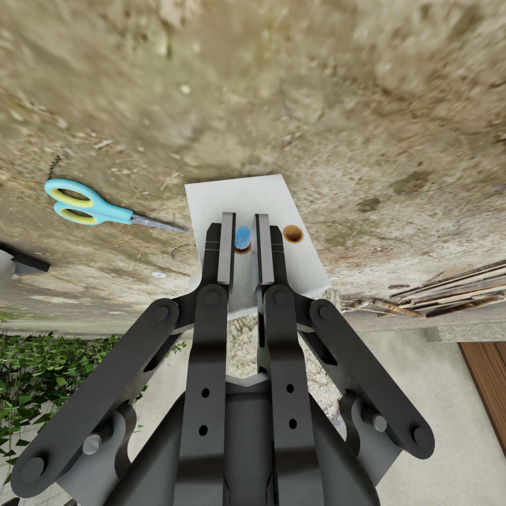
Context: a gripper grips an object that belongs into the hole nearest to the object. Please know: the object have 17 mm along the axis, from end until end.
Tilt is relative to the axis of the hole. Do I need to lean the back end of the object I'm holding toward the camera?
No.

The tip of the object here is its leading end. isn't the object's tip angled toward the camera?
no
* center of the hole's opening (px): (240, 244)
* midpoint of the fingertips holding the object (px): (244, 233)
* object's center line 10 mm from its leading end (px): (242, 235)
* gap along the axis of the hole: 2.9 mm
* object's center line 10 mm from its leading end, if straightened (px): (242, 233)
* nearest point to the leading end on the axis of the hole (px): (241, 241)
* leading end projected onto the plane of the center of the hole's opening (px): (240, 243)
